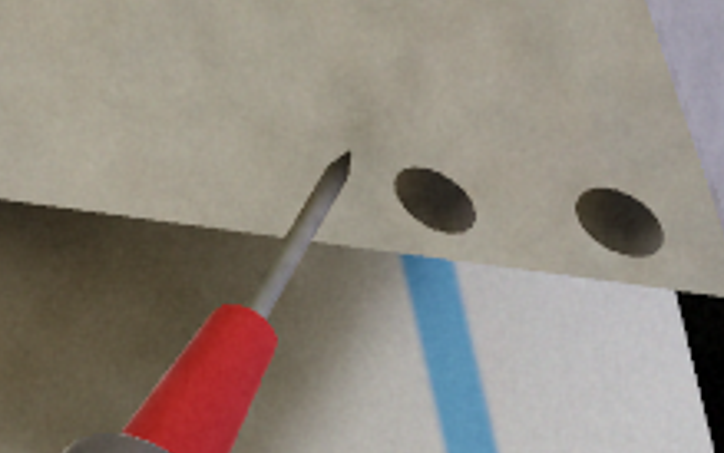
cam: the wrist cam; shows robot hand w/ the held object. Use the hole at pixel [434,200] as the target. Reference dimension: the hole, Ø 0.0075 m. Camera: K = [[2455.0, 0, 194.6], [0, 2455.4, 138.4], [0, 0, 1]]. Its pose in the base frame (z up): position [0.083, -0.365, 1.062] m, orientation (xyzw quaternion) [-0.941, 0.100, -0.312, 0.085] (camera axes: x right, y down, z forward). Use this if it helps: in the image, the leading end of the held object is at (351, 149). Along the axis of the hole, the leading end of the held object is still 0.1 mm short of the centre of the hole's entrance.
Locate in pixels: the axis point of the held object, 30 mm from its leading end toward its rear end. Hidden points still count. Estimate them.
(201, 401)
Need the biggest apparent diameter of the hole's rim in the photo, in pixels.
91 px
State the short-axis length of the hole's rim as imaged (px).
53 px
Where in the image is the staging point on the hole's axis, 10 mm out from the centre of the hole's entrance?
(378, 285)
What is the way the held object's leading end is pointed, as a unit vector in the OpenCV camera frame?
[0.42, -0.63, 0.66]
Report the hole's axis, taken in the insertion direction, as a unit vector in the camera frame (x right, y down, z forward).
[0.51, -0.66, 0.55]
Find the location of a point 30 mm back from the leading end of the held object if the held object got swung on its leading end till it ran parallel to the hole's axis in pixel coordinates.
(165, 411)
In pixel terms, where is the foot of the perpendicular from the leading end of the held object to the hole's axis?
(434, 201)
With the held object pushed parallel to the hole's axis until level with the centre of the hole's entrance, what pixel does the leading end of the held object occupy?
(352, 148)
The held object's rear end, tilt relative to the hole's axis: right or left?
Right
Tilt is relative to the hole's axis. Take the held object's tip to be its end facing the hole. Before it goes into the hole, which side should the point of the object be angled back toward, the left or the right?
It should be angled back toward the right.
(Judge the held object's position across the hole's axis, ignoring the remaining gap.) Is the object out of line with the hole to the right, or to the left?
left
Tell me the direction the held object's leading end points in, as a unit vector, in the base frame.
[0.81, 0.57, -0.15]
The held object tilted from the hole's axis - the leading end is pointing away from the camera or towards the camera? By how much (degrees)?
Away, 8°
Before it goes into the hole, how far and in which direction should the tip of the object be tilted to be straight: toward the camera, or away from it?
8° toward the camera
